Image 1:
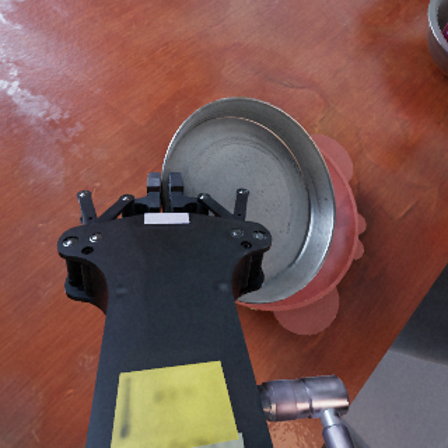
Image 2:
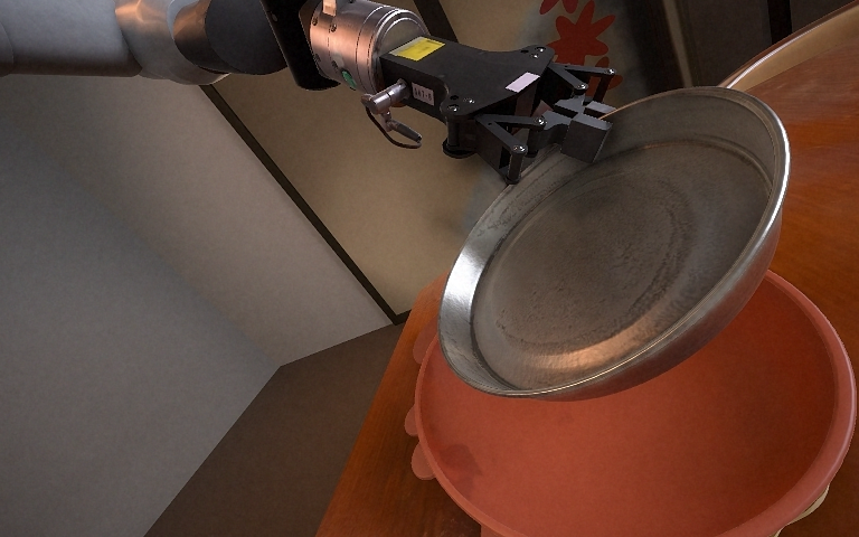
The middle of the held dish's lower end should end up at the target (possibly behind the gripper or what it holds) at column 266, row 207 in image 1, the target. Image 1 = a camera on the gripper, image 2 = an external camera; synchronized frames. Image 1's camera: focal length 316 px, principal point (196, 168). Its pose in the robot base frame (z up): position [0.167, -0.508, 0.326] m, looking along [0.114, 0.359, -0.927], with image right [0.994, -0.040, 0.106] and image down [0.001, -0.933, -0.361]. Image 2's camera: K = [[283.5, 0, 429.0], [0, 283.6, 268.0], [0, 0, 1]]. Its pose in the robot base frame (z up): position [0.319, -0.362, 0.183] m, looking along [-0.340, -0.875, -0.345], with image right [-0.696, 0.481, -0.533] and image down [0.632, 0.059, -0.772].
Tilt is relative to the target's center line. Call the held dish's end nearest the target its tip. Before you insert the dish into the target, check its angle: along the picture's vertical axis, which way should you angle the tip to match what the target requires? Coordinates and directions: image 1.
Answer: Down

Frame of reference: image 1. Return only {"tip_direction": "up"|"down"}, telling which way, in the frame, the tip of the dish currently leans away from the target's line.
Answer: {"tip_direction": "up"}

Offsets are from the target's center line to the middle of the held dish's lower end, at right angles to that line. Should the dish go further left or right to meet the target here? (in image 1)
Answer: right

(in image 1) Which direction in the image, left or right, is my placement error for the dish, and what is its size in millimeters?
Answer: Left, 26 mm

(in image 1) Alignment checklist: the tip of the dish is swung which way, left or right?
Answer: left

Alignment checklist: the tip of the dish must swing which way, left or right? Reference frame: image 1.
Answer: right
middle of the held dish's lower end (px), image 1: (243, 197)
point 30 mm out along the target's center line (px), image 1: (279, 196)
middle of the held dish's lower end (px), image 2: (568, 260)
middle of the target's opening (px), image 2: (555, 336)
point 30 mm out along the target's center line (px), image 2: (528, 288)
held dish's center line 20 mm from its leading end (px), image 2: (539, 235)
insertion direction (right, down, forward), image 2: [0.53, 0.77, 0.35]
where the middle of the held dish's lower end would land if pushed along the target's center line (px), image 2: (586, 299)
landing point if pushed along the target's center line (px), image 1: (235, 205)

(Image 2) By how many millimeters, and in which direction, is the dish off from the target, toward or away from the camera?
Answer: 17 mm away from the camera

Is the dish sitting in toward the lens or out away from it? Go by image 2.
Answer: out
